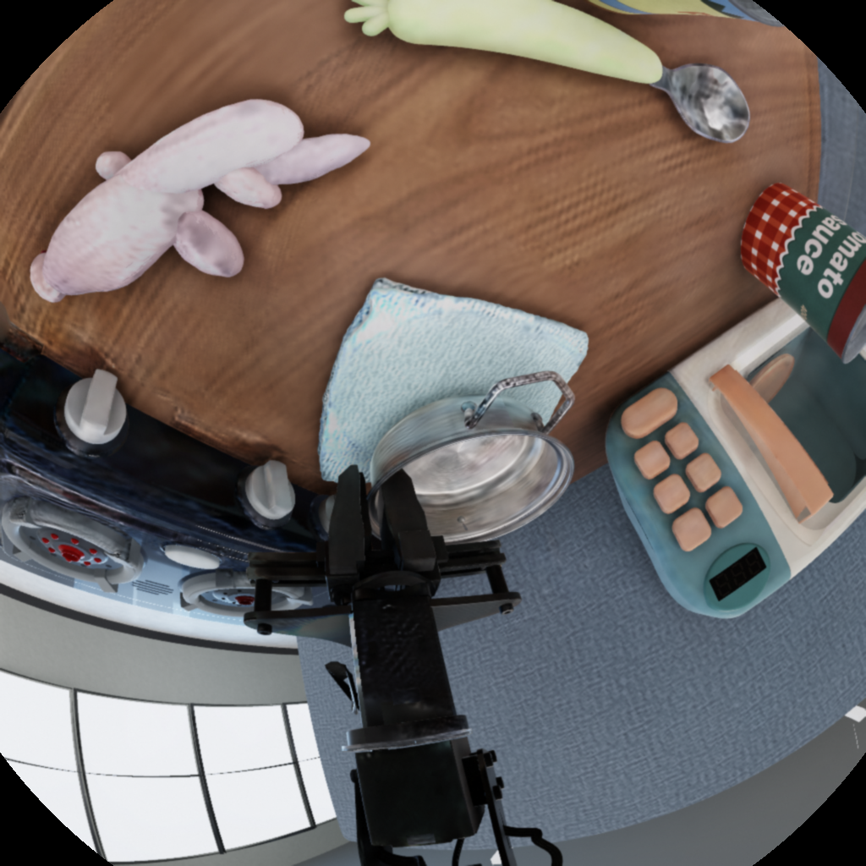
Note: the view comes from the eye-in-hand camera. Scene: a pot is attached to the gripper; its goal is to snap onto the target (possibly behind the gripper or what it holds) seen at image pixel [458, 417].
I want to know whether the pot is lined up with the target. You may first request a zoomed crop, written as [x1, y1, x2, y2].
[240, 180, 720, 660]
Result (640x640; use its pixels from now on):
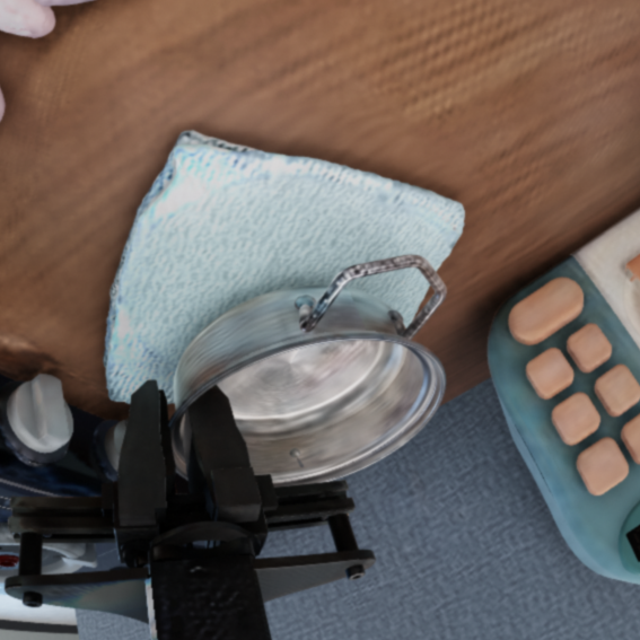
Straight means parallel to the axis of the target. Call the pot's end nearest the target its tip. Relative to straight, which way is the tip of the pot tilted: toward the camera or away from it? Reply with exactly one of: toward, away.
away
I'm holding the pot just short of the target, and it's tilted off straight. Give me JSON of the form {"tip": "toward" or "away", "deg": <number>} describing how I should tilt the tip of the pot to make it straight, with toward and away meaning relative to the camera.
{"tip": "toward", "deg": 2}
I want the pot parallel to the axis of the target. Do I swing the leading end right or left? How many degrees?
3° left
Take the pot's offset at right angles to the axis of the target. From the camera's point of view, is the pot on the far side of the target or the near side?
The far side
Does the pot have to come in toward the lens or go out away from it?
in
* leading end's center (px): [289, 362]
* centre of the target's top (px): [291, 317]
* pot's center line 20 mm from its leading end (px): [302, 405]
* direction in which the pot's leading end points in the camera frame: [-0.19, -0.75, 0.63]
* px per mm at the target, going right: 2.7
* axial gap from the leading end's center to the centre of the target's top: 7.5 mm
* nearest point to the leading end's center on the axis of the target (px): [297, 332]
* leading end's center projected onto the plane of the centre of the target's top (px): [284, 347]
